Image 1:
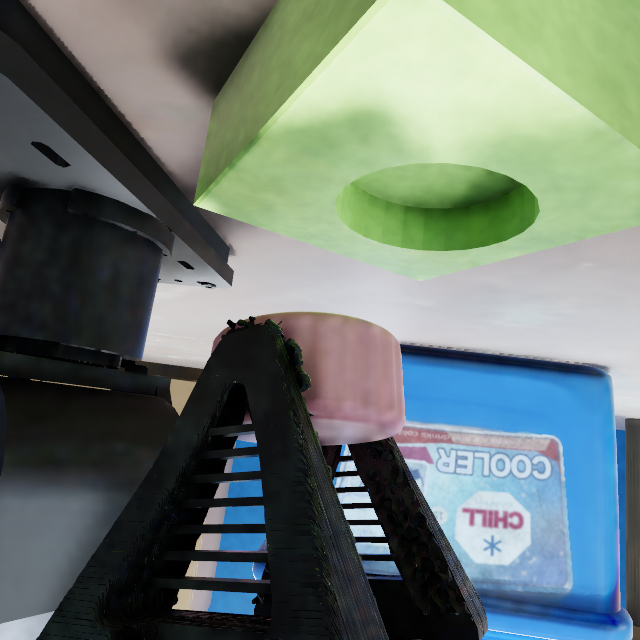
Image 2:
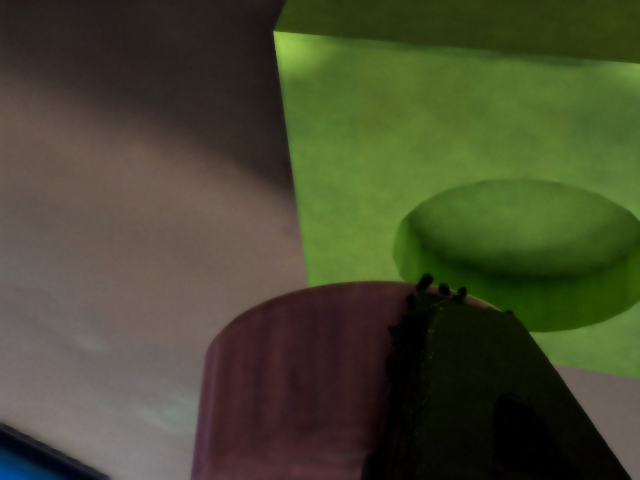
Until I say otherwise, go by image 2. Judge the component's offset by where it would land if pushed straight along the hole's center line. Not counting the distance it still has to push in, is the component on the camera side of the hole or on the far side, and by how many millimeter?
On the camera side, 20.7 mm.

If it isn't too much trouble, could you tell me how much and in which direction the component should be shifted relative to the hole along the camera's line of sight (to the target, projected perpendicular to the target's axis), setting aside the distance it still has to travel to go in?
20.7 mm away from the camera

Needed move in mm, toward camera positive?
-20.7 mm

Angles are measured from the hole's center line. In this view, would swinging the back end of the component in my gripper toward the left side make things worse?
No

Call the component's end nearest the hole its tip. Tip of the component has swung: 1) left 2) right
1

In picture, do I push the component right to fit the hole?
Yes

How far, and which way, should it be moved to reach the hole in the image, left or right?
25.5 mm right
